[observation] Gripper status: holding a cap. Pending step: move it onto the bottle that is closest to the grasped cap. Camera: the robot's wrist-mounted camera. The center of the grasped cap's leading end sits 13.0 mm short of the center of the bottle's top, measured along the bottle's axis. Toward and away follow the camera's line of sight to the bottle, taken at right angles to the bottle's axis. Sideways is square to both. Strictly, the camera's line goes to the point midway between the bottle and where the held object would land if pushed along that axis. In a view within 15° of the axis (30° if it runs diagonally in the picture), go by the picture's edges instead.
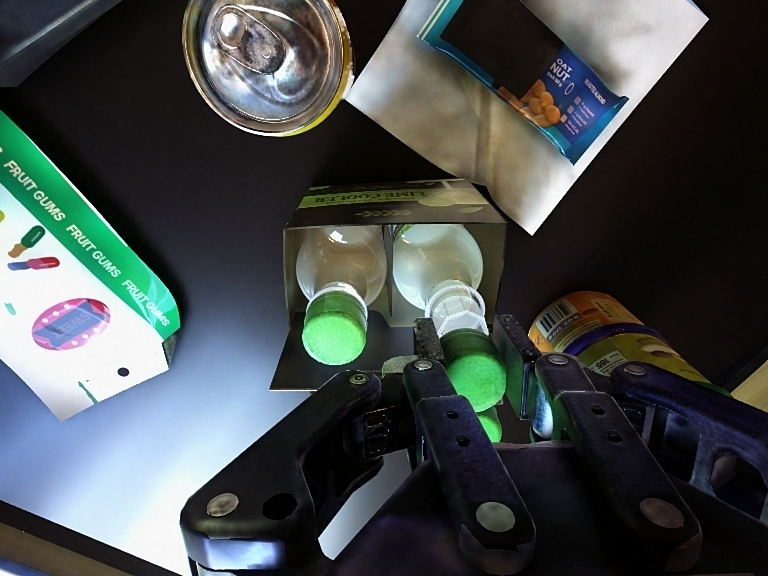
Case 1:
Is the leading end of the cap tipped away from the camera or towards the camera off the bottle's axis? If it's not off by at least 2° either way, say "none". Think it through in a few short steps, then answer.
If it were straight, the cap would be seen about 36° from end-on
It's seen about 29° from end-on
Its tail end leans 36 - 29 = 7° towards the camera, so its leading end points away from the camera
Answer: Away
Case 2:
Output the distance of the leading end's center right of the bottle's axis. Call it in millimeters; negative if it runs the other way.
-3.4
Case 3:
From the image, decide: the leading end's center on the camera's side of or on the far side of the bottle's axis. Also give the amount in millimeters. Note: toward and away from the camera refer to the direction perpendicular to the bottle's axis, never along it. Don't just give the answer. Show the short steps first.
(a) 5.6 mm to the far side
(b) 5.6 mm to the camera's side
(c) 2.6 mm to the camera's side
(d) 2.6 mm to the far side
Leading end at (463, 359), bottle at (463, 333)
Gap along the axis ≈ 13.0 mm
Pushed straight on, it lands at (457, 341)
Its miss has a component of 5.5 px away from the camera
Scale that way ≈ 2.11 px/mm
Offset = 5.5 / 2.11 = 2.6 mm
Answer: d
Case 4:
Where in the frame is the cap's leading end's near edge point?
(452, 329)
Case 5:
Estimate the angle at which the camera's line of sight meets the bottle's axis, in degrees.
33
